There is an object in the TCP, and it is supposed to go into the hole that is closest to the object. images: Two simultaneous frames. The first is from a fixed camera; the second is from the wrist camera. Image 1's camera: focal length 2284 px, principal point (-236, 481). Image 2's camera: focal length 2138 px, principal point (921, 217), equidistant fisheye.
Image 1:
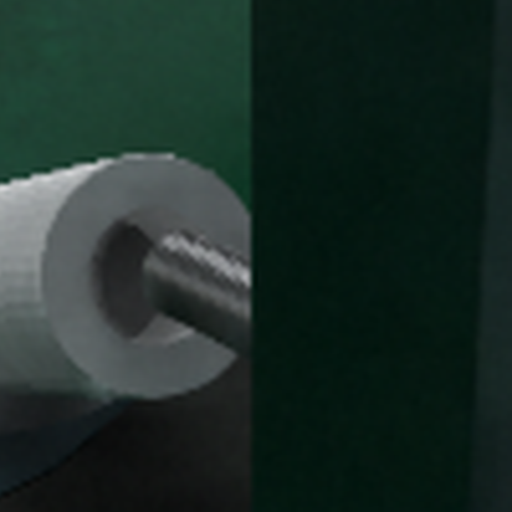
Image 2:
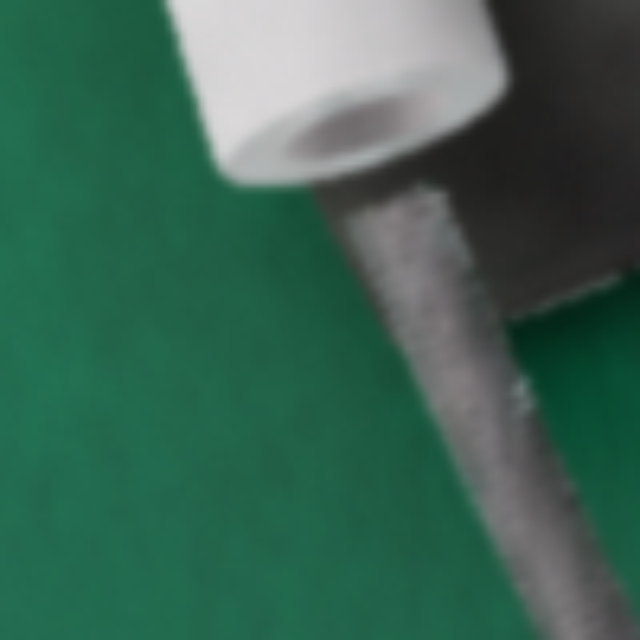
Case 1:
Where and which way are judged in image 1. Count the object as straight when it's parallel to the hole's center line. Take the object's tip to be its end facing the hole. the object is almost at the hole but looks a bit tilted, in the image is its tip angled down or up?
its tip is angled up.
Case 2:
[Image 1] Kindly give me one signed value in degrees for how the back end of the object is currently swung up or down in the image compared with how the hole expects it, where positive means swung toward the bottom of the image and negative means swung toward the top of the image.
+15°
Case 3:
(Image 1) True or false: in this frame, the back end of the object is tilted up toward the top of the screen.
False
